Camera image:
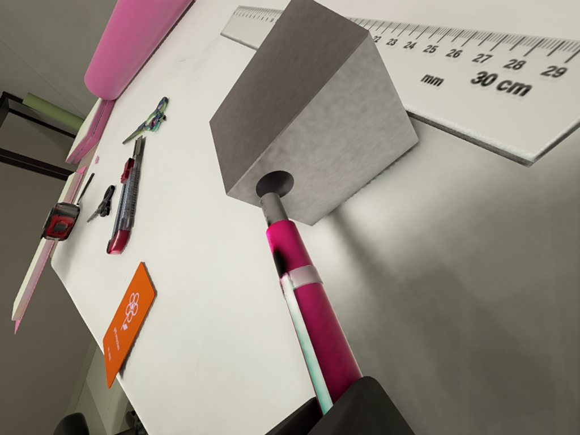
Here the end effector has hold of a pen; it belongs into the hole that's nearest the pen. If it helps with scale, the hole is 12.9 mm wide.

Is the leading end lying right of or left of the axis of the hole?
Left

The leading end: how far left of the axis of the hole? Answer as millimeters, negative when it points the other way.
3.4

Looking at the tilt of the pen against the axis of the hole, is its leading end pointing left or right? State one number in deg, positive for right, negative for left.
0

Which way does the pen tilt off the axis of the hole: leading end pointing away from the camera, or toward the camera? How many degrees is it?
Away, 2°

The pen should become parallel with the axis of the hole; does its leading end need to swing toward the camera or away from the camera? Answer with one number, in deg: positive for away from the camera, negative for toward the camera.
-2

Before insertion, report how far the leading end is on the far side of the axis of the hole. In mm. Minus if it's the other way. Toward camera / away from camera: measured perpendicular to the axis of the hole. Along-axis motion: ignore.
4.5

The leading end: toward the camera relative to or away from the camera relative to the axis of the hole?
Away

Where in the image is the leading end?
x=269, y=198

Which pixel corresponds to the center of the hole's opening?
x=275, y=186

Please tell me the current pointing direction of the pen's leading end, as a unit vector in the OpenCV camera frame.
[-0.32, -0.75, 0.58]

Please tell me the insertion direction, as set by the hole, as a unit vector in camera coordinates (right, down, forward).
[-0.33, -0.77, 0.55]
